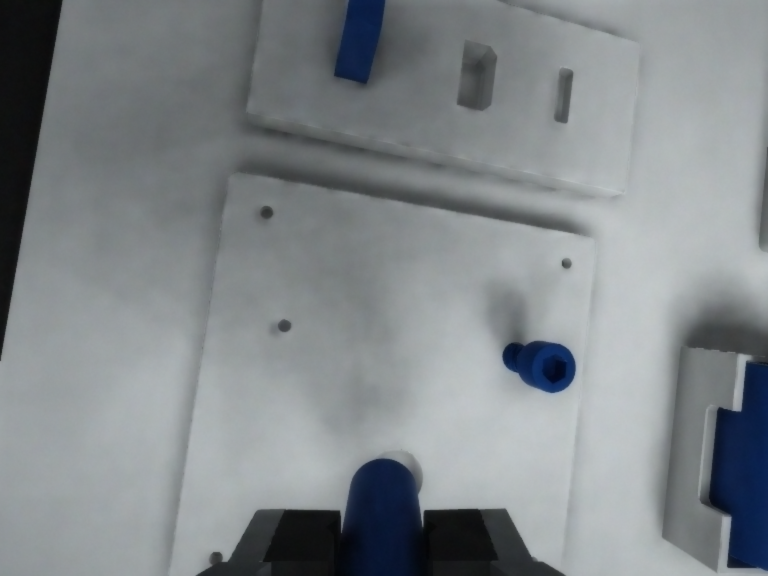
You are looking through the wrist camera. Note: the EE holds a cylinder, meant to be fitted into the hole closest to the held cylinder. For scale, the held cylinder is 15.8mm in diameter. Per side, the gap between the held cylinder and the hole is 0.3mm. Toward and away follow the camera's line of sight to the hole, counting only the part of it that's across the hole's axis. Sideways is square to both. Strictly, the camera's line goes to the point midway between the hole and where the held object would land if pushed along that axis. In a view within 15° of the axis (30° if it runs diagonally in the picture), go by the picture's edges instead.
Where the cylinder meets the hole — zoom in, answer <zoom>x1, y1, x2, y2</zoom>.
<zoom>270, 316, 530, 576</zoom>
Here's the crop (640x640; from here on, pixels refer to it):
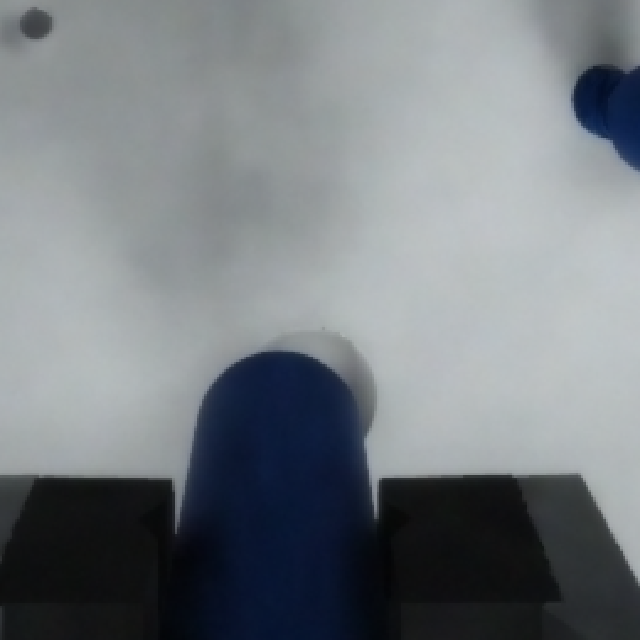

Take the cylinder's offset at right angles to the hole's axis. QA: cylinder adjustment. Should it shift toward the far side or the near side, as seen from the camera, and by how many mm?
Far side, 8.0 mm

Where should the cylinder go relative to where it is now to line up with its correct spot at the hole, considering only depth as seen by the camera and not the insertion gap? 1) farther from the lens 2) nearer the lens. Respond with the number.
1

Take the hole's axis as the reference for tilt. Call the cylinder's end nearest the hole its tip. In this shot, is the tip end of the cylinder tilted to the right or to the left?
It's tilted to the right.

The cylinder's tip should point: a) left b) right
a

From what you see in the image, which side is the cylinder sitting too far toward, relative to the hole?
The left

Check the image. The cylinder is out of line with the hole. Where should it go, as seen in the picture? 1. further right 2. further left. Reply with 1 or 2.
1
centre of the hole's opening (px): (305, 403)
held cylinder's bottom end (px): (279, 431)
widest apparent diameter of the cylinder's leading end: 166 px
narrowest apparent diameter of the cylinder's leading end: 164 px
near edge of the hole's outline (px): (270, 339)
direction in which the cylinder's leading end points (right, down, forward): [0.01, -0.01, 1.00]
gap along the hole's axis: 18.5 mm
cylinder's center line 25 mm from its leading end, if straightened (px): (351, 576)
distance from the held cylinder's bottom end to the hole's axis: 8.8 mm
